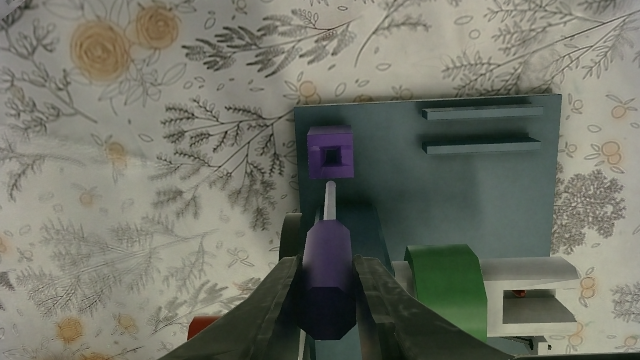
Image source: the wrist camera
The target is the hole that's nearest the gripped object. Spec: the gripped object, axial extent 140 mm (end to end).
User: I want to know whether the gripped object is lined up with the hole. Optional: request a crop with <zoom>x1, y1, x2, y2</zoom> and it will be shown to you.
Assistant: <zoom>260, 120, 380, 240</zoom>
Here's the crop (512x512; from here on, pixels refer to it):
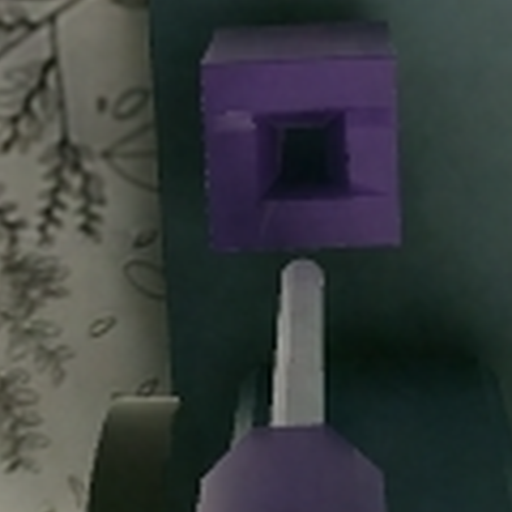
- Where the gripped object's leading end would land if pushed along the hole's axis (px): (303, 253)
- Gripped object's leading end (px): (302, 274)
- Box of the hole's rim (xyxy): [257, 112, 344, 197]
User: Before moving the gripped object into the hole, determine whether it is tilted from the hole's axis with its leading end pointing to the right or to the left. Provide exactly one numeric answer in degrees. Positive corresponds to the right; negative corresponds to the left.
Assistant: 0
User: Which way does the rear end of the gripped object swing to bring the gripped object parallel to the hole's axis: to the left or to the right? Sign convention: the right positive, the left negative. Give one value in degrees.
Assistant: 0
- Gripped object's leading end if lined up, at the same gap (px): (300, 172)
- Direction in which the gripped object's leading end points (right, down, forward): [0.03, -0.24, 0.97]
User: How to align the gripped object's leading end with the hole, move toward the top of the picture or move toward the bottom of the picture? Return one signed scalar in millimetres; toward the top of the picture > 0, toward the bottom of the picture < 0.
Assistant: 13.7
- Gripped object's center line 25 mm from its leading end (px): (300, 326)
